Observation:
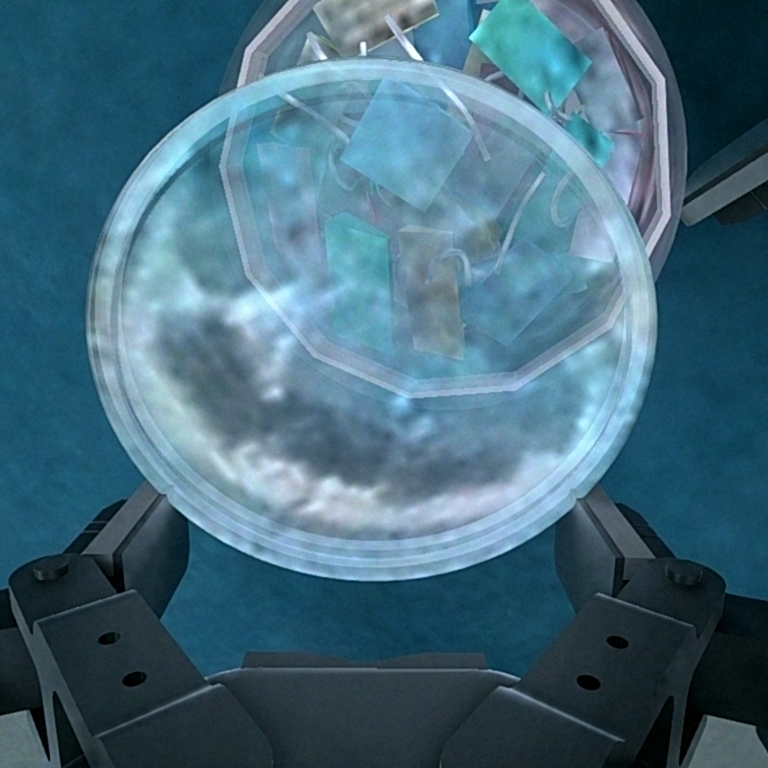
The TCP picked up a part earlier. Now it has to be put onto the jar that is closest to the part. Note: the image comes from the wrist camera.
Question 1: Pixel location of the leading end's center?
(372, 342)

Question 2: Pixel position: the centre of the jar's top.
(430, 189)

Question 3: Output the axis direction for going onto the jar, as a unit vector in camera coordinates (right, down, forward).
[0.25, -0.36, 0.90]

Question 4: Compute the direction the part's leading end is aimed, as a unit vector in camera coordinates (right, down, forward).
[0.01, -0.47, 0.88]

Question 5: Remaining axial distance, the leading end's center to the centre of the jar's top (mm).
Hard to tell from nearly end-on: roughly 14 to 29 mm. A look from the side would help.

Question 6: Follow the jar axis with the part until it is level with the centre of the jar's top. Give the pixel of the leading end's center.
(395, 315)

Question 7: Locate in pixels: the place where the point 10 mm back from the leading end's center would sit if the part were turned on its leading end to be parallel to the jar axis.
(358, 359)

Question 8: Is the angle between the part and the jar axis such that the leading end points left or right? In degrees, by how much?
13.7° left

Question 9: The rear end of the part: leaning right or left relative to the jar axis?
right

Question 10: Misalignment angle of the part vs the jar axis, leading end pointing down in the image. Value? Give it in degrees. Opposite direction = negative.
-6.3

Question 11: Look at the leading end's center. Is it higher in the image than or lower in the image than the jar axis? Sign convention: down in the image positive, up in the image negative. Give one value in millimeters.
27.3

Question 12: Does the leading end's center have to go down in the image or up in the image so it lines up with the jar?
up

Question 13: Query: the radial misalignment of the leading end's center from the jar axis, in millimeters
28.2
